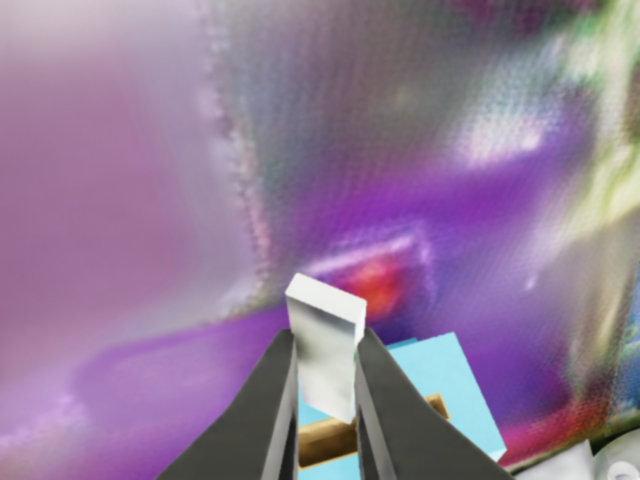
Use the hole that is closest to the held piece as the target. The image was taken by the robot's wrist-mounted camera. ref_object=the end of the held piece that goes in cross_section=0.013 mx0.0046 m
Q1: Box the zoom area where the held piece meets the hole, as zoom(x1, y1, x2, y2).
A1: zoom(260, 280, 460, 480)
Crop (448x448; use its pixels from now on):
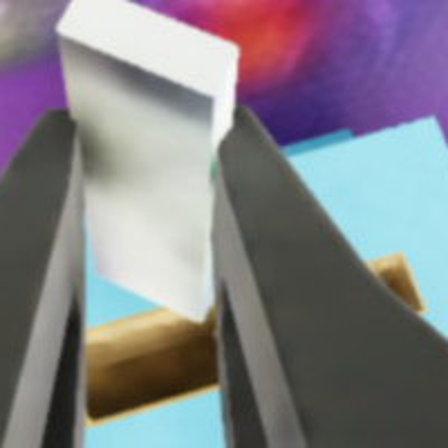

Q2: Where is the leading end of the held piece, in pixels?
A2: [155, 279]

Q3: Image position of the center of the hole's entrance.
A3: [154, 357]

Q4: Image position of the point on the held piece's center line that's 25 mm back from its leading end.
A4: [153, 192]

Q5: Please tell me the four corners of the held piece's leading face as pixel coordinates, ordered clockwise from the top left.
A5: [110, 236], [219, 285], [201, 324], [92, 273]

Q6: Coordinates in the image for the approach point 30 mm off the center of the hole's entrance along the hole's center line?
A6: [146, 271]

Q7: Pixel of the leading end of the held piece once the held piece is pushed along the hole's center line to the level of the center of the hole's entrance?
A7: [159, 329]

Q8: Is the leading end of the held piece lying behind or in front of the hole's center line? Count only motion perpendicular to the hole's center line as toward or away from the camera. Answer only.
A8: behind

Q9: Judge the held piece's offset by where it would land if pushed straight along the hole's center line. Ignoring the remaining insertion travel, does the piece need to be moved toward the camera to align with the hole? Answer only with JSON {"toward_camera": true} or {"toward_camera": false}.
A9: {"toward_camera": true}

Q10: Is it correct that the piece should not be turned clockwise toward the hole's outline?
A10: Yes

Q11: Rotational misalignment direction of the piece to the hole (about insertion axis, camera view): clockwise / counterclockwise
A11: clockwise

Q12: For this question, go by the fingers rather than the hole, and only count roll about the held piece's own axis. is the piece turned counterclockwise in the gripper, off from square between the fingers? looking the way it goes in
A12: no

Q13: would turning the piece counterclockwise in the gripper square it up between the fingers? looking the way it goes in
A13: yes

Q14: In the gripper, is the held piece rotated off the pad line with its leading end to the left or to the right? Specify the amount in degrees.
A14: 0.1 degrees right

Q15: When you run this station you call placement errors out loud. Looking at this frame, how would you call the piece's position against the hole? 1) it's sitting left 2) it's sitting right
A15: 2

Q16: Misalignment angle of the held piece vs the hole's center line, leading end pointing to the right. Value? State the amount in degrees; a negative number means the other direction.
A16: -0.8

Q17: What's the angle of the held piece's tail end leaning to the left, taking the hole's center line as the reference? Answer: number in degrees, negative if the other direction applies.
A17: -0.8
